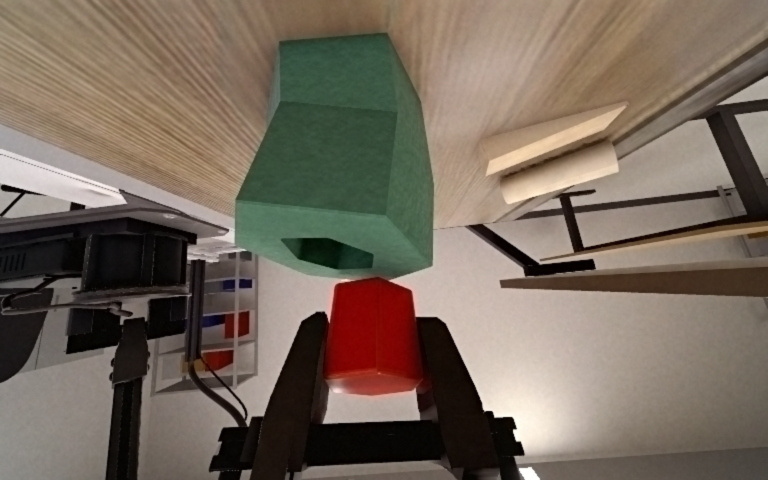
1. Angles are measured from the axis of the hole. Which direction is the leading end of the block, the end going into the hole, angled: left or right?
left
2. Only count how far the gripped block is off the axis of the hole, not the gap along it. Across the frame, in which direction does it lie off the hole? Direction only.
right
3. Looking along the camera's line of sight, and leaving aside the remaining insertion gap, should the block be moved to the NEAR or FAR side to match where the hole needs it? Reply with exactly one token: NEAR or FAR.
NEAR
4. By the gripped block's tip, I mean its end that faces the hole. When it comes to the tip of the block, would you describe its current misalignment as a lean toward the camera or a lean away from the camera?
Away
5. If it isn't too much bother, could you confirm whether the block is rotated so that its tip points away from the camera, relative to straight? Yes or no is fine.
Yes
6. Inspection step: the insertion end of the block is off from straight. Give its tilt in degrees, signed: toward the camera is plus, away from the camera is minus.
-19.4°
